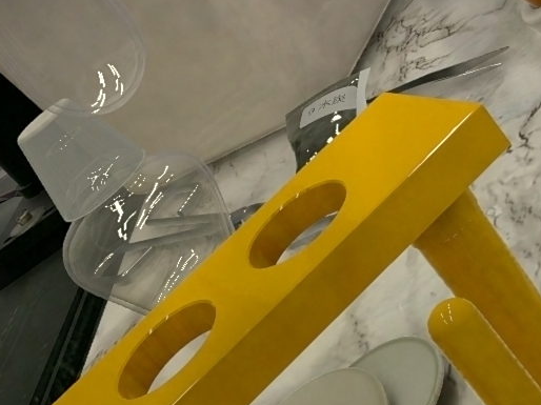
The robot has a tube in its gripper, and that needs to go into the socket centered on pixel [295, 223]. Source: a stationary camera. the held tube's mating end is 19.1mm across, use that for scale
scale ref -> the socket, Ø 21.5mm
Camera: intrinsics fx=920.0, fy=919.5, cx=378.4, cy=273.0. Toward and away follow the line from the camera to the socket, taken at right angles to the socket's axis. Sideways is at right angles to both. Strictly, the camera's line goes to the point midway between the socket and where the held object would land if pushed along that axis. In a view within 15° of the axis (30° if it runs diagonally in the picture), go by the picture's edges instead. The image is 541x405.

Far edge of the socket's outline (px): x=280, y=207

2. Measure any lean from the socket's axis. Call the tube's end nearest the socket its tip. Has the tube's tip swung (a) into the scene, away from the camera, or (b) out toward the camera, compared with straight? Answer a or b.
b

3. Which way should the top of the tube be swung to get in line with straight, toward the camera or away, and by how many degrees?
Toward the camera, 8°
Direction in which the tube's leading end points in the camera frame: [0.57, 0.75, 0.33]
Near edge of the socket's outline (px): x=312, y=240
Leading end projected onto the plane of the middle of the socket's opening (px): x=272, y=272
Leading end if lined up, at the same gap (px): x=157, y=61
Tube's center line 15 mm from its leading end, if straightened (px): x=50, y=26
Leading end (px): x=122, y=106
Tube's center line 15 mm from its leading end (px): x=54, y=23
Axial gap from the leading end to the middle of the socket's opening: 37.0 mm

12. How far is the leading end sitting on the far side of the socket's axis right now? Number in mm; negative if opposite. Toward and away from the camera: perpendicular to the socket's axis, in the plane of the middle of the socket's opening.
-10.1

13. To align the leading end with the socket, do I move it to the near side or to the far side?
Far side
